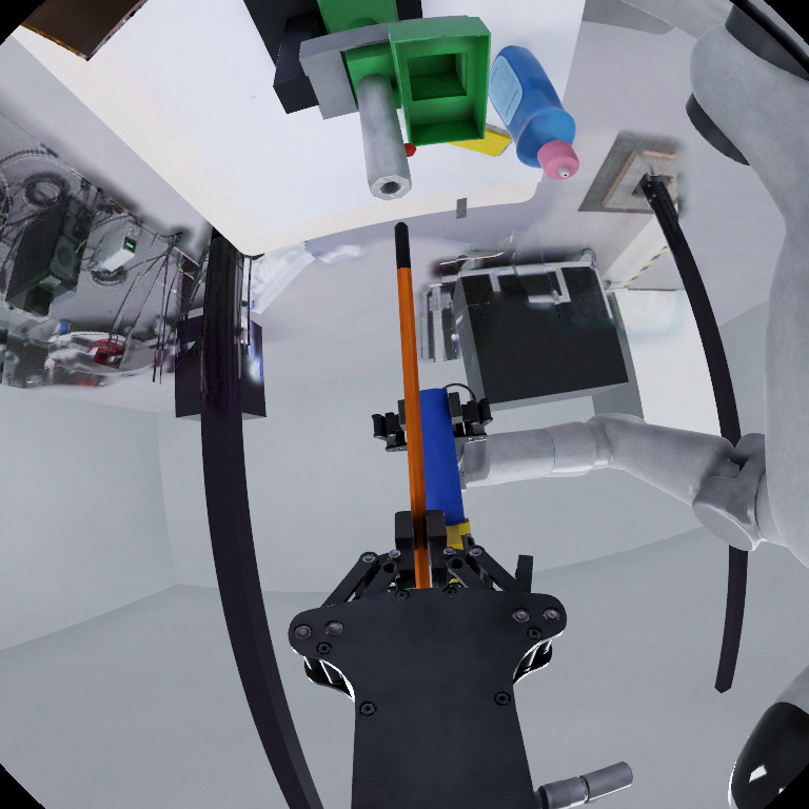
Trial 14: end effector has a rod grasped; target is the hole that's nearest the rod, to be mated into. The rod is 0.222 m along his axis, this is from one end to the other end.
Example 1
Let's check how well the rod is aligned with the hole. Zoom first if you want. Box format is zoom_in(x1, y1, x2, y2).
zoom_in(340, 170, 450, 280)
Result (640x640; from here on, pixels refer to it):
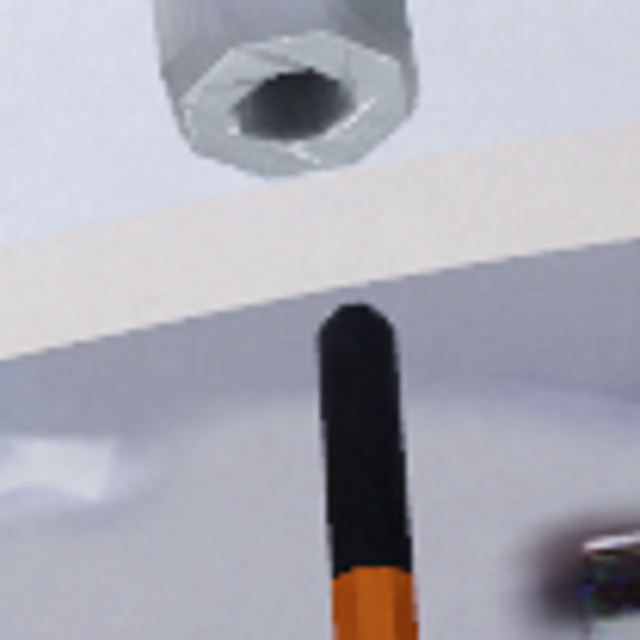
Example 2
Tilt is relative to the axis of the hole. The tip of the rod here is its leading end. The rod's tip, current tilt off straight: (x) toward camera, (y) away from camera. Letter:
x
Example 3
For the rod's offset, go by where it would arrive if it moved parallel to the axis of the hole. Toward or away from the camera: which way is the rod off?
Toward the camera
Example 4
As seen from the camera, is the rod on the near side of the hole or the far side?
near
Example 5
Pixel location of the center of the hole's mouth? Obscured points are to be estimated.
(297, 109)
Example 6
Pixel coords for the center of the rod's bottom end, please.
(354, 312)
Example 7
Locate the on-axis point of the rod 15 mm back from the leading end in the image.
(363, 455)
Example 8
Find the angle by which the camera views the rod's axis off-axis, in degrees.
58
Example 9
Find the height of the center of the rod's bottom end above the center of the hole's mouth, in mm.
27.6
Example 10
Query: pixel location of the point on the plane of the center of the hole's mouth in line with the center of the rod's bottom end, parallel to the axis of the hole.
(316, 91)
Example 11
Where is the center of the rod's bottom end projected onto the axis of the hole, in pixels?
(332, 330)
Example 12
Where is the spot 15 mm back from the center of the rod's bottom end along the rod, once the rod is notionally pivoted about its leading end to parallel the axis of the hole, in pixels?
(376, 448)
